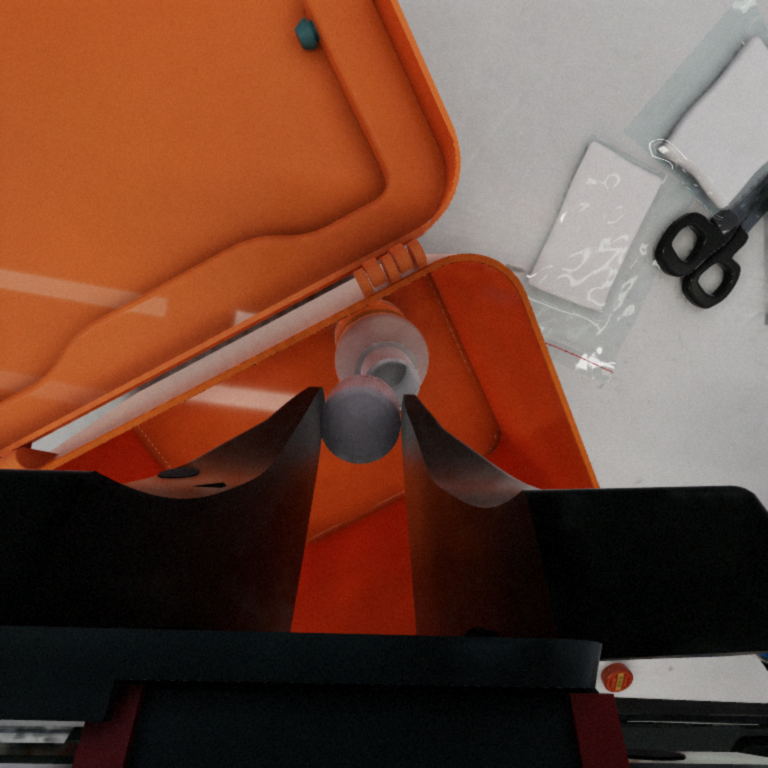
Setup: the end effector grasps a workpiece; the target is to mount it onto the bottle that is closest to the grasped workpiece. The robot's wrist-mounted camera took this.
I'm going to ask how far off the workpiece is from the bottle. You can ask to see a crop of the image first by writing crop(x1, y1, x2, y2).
crop(240, 280, 460, 500)
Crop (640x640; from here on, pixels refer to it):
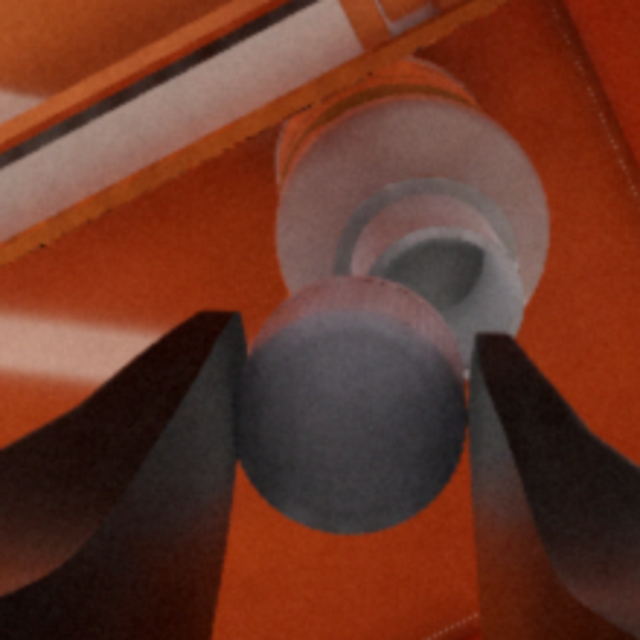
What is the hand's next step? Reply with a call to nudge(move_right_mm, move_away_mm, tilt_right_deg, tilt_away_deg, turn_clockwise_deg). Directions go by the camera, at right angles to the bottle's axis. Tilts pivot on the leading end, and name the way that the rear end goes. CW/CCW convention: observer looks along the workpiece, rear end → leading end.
nudge(13.7, -3.0, 4, 8, 0)
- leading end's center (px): (356, 381)
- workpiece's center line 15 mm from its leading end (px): (350, 413)
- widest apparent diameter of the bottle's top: 167 px
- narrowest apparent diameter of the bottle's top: 155 px
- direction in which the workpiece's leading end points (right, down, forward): [-0.01, -0.19, 0.98]
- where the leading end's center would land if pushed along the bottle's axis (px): (351, 353)
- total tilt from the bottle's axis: 9°
